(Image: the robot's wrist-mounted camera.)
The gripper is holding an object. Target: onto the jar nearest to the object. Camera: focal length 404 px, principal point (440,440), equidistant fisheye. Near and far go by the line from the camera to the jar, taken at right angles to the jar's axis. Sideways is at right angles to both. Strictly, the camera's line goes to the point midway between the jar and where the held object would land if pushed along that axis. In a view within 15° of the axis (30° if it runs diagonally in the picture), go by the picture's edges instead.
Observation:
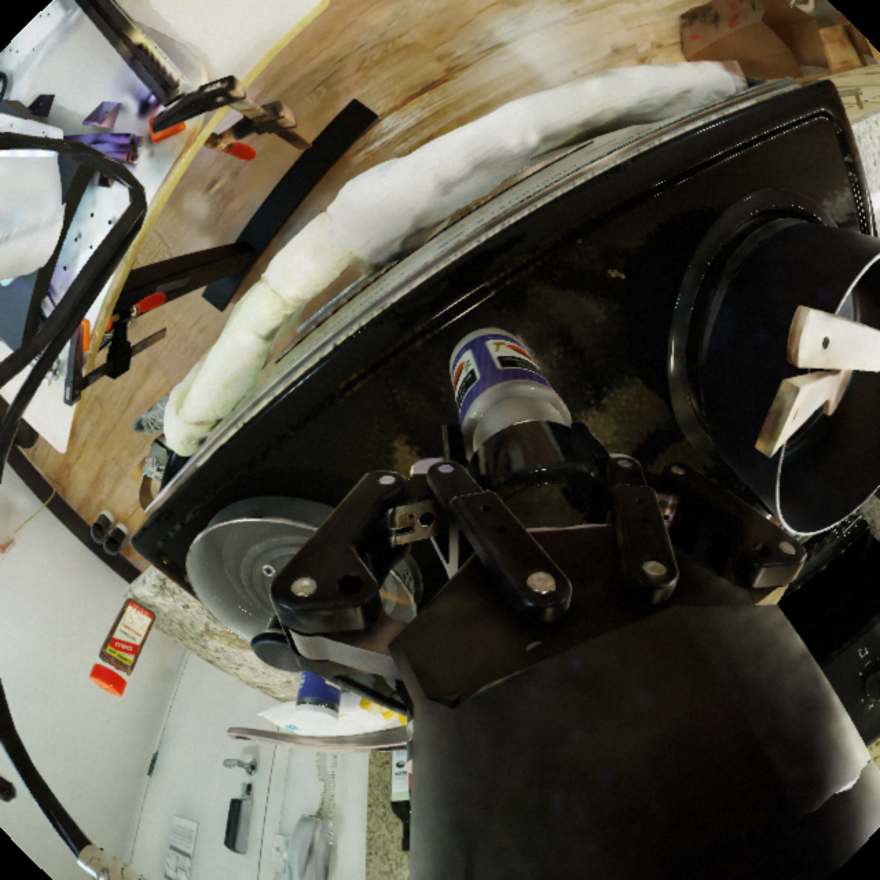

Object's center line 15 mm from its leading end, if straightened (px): (539,497)
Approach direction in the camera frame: [-0.04, -0.51, 0.86]
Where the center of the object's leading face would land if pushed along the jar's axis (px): (525,459)

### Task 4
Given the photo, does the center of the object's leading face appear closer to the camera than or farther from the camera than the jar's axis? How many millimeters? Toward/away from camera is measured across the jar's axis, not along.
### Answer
2.8 mm closer
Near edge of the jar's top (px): (513,422)
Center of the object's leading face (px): (529,471)
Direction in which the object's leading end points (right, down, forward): [-0.03, -0.62, 0.78]
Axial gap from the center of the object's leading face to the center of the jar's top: 7.5 mm

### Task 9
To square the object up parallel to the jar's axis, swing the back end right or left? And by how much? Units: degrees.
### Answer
3° right
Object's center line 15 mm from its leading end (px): (538,502)

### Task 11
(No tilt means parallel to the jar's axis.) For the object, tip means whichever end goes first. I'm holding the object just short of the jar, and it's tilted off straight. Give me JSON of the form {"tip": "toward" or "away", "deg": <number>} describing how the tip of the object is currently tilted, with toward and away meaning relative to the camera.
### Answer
{"tip": "toward", "deg": 7}
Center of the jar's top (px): (529,464)
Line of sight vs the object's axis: 45°
